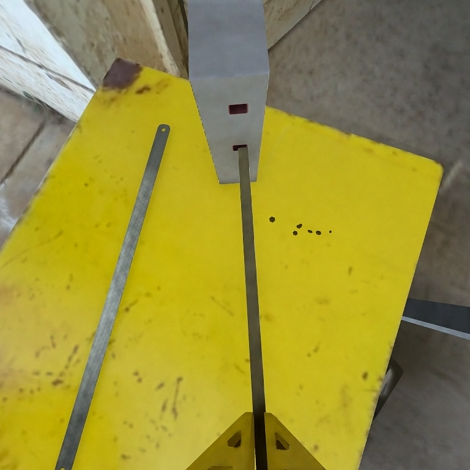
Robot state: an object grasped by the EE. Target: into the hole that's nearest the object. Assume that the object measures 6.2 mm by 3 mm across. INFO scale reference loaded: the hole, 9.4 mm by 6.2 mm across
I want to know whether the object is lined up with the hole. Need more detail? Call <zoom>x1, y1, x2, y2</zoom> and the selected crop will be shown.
<zoom>210, 90, 310, 190</zoom>
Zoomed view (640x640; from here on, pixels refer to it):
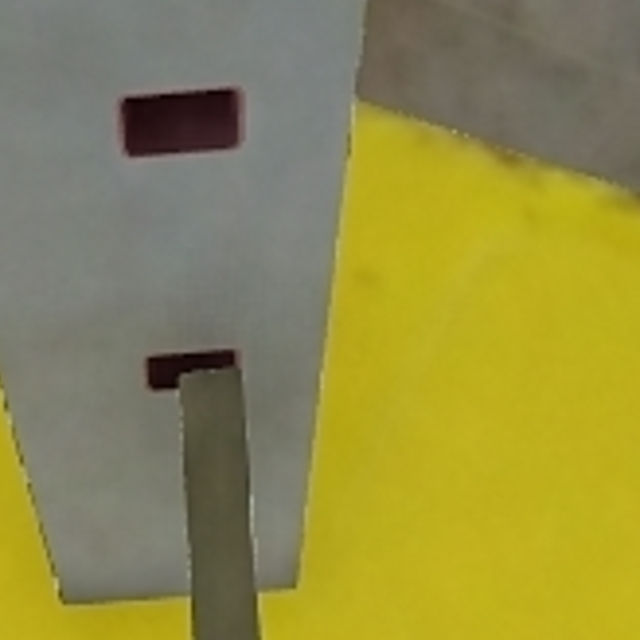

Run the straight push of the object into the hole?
No. Turn the object 5 deg clockwise, as seen from its back end. Move the object 1.8 mm left and 9.7 mm to the far side. Then guide it straight in.

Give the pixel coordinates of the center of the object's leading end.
(210, 377)

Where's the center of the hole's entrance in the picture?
(192, 370)

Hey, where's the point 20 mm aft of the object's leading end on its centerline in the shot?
(222, 569)

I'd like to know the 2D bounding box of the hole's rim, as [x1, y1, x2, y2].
[145, 349, 236, 391]

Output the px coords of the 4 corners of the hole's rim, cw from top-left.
(145, 356), (236, 349), (236, 384), (149, 391)

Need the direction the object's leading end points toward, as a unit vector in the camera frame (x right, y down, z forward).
[-0.05, -0.98, 0.20]

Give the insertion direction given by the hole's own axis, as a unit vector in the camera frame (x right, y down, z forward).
[-0.05, -0.98, 0.18]

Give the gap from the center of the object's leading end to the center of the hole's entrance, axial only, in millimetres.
7.1 mm

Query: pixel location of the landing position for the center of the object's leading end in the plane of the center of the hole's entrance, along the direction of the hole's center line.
(206, 310)
